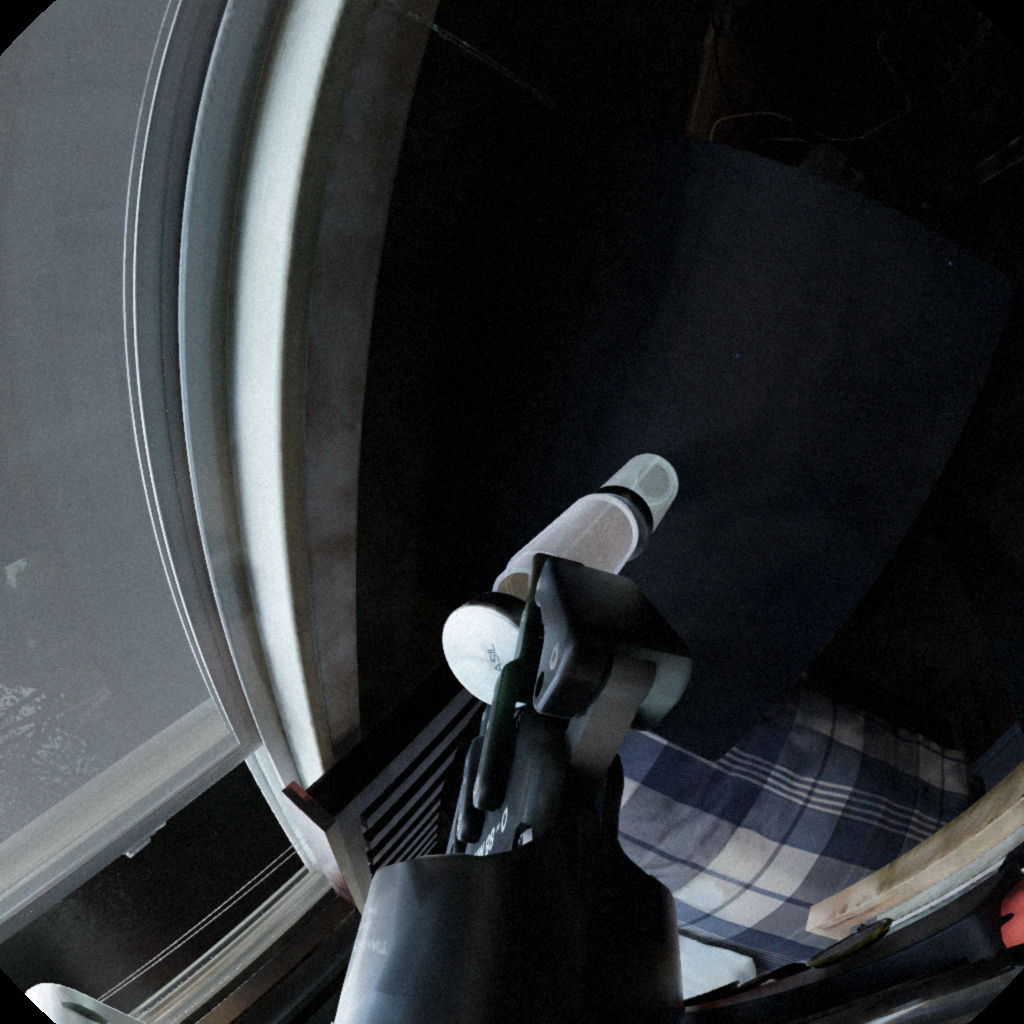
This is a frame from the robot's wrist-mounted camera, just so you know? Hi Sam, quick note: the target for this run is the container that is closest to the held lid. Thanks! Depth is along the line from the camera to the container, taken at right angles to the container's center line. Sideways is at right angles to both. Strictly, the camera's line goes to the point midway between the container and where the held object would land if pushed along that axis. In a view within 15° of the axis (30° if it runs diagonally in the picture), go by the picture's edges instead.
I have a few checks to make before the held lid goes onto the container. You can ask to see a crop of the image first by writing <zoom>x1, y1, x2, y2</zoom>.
<zoom>430, 500, 640, 710</zoom>
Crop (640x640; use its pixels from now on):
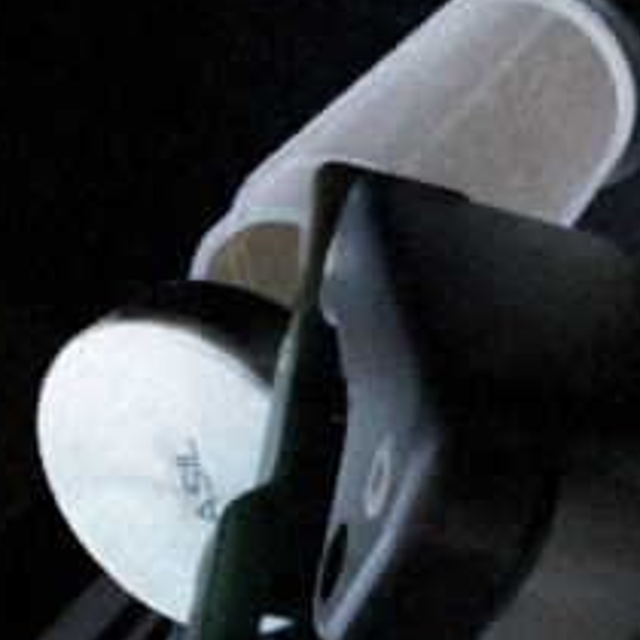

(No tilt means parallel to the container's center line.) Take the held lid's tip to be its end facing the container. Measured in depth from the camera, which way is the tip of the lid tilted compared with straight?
Away from the camera

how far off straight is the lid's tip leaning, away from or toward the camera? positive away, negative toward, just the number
+5.3°

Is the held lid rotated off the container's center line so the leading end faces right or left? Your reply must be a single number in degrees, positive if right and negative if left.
4.3

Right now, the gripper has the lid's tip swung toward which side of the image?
Right

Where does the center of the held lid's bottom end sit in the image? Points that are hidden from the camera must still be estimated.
(239, 437)

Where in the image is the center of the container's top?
(306, 329)

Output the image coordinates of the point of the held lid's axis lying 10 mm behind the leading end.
(195, 475)

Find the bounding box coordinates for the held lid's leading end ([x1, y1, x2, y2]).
[98, 277, 397, 583]

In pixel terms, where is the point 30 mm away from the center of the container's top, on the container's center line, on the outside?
(190, 454)

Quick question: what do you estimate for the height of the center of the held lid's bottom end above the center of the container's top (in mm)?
24.0 mm

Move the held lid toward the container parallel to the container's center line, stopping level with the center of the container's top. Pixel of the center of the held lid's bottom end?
(329, 337)
